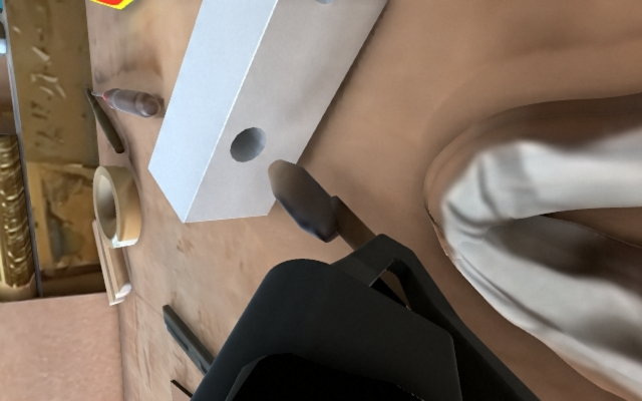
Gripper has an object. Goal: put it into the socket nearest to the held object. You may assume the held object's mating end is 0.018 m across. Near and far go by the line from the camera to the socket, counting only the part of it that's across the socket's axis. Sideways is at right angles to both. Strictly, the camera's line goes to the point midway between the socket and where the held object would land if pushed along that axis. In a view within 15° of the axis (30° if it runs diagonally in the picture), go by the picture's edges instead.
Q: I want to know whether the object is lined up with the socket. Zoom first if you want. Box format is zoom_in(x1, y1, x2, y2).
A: zoom_in(210, 100, 420, 310)
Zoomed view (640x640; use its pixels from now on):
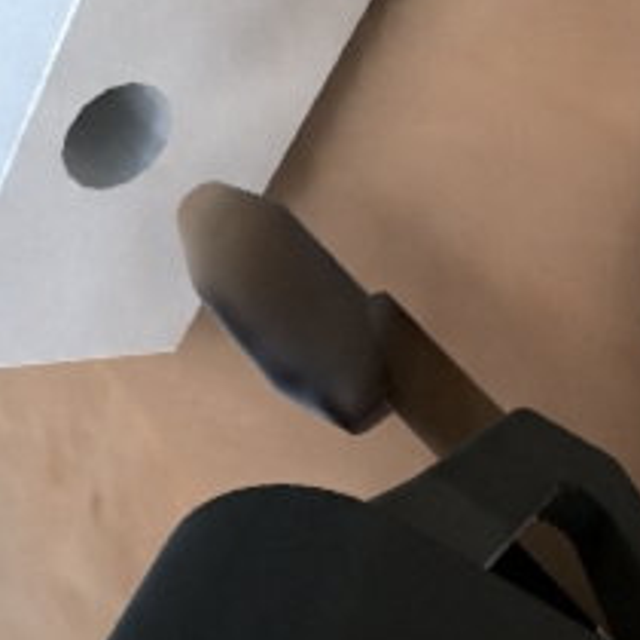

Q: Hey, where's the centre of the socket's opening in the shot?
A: (119,137)

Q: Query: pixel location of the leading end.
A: (201,205)

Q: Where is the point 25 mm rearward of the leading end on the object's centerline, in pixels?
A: (306,319)

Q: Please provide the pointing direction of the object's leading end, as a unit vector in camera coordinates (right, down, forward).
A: [-0.63, -0.66, 0.42]

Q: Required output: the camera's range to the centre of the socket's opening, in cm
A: 15.0 cm

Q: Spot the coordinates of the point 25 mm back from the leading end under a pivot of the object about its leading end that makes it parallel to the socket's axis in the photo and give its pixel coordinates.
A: (305,315)

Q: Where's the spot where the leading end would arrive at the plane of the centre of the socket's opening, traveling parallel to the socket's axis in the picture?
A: (138,139)

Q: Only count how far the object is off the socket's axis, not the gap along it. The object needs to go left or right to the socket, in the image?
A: Left

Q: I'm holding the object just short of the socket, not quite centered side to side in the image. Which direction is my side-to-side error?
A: Rightward.

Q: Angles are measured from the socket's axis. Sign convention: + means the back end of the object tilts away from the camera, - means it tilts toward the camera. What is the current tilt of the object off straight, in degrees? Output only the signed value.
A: +2

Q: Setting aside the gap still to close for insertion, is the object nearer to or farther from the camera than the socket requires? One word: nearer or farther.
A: farther

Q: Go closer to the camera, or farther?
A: Closer.
